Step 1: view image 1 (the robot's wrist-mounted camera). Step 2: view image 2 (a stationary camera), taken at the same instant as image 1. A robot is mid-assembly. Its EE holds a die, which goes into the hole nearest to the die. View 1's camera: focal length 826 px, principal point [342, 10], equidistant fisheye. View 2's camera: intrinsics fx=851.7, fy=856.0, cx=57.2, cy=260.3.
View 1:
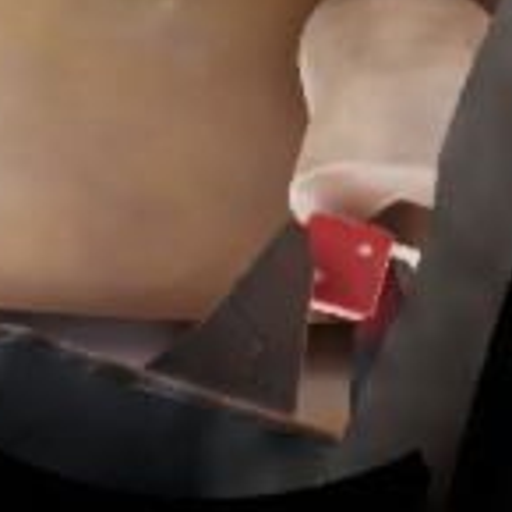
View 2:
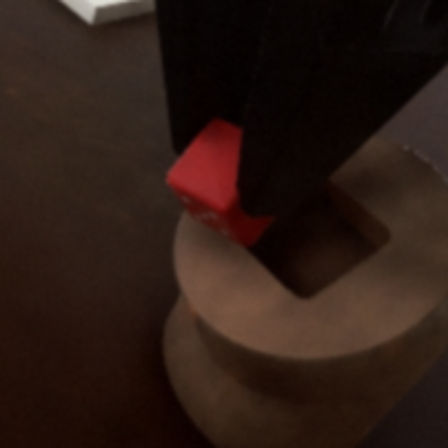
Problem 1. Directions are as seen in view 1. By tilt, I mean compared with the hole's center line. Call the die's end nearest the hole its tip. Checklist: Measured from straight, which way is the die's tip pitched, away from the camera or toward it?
The tip is pitched 10.8° toward the camera.
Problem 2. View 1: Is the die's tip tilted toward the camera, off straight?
Yes.
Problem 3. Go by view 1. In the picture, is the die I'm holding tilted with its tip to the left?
No
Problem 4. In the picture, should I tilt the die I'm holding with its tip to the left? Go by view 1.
Yes
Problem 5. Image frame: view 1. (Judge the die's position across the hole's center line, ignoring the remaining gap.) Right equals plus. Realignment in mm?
12.8 mm
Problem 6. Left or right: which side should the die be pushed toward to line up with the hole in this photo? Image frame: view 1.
right
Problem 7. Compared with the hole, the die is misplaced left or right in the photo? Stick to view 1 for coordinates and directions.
Left
